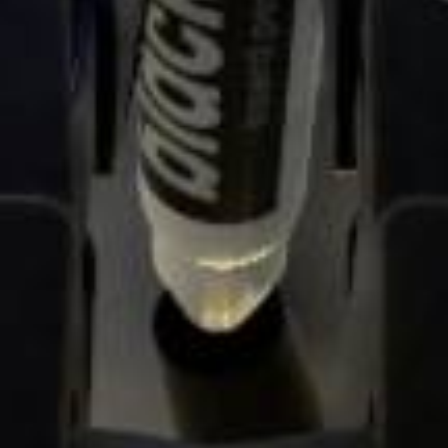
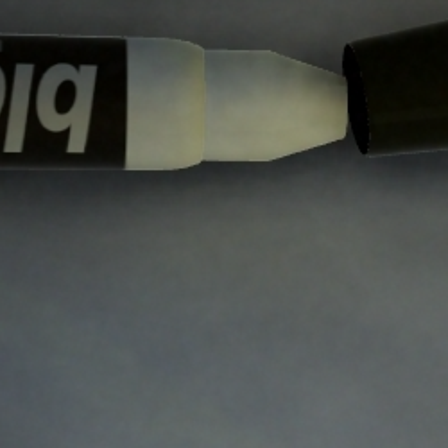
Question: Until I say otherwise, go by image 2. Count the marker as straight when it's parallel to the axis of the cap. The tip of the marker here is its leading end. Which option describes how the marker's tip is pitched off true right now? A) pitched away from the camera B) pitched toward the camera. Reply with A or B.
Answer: B

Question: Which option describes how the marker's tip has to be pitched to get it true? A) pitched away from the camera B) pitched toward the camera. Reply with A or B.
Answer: A

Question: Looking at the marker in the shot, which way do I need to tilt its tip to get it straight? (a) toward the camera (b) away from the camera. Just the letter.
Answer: b

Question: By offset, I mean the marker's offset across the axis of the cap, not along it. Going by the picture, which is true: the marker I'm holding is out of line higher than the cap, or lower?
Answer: lower

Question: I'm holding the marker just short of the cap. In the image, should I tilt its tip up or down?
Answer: Up

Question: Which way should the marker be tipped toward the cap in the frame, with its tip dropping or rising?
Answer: rising

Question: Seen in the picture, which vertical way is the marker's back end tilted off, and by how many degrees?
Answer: Up, 10°

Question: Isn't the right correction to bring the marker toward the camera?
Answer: Yes
